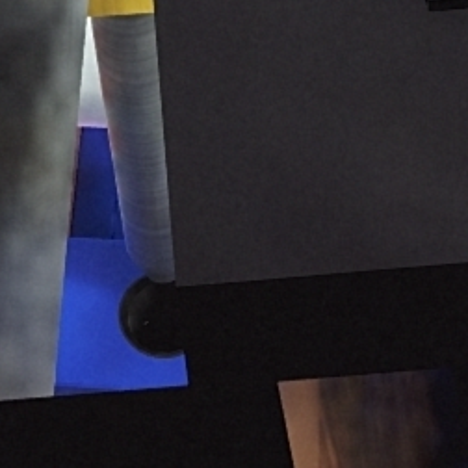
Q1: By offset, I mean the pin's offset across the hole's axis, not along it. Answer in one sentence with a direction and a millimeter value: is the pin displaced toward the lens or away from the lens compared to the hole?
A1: It is displaced 4 mm away from the lens.

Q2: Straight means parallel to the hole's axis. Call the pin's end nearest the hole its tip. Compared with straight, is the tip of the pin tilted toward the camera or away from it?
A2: The tip is tilted 3.5° toward the camera.

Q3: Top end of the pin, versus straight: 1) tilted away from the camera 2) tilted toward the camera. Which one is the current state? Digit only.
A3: 1

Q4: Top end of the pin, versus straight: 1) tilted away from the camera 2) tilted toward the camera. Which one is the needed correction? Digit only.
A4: 2
